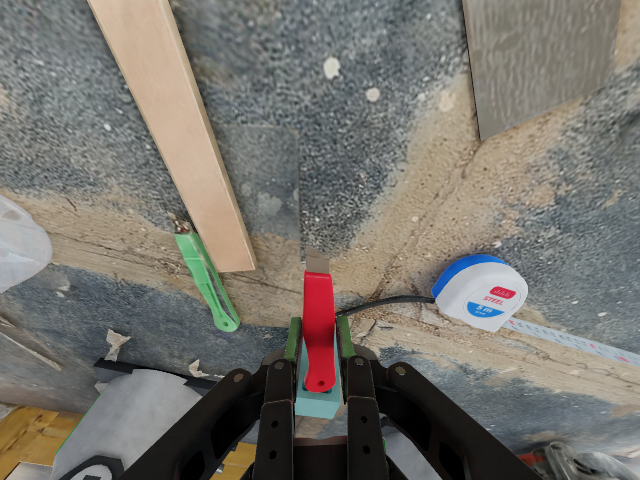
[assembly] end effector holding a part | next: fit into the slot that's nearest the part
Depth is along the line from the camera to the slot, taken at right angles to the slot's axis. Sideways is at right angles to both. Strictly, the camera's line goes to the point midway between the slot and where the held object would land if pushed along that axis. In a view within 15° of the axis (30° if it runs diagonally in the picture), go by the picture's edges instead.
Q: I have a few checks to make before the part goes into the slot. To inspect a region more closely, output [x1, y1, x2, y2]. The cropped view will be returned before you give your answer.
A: [270, 310, 400, 440]
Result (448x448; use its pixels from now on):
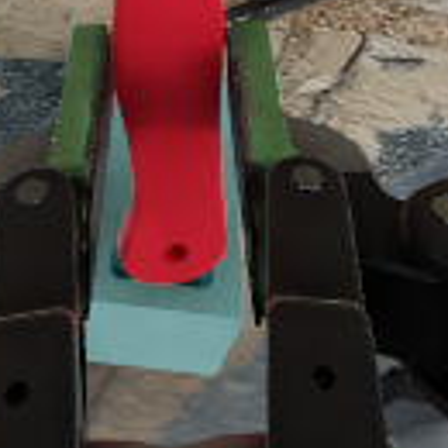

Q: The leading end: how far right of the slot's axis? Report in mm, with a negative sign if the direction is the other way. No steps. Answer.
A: 3.3

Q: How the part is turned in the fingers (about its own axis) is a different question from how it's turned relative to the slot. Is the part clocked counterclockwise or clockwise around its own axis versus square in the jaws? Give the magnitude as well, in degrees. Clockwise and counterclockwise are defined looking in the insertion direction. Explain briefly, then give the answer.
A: Across its leading end, its midline runs from [150, 274] to [197, 266]
Square in the fingers, that would run from [149, 270] to [198, 269]
So it's rolled about 7° counterclockwise
Answer: 7° counterclockwise

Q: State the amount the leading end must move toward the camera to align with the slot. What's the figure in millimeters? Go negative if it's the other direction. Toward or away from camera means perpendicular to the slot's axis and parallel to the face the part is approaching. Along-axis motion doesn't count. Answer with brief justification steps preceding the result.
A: Leading end at [173, 270], slot at [162, 263]
Gap along the axis ≈ 13.1 mm
Pushed straight in, it lands at [164, 294]
Its miss has a component of 26.4 px toward the camera
Scale that way ≈ 4.16 px/mm
Offset = 26.4 / 4.16 = 6.3 mm
Answer: -6.3

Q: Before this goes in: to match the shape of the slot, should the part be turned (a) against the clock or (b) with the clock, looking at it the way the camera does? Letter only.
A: b

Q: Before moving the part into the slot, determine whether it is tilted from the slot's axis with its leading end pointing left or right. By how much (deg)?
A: 13° right

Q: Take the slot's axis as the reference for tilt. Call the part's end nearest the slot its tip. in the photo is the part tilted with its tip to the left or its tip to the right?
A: right

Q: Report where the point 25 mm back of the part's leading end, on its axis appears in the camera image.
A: [171, 208]

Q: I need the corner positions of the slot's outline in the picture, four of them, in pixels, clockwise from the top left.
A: [113, 237], [212, 250], [213, 289], [109, 276]

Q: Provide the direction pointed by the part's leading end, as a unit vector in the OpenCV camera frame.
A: [0.02, 0.89, 0.46]

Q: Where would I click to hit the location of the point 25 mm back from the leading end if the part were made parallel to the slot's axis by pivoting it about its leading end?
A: [195, 218]

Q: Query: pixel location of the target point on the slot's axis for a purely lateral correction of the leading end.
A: [171, 238]

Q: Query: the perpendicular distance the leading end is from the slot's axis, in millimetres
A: 7.1
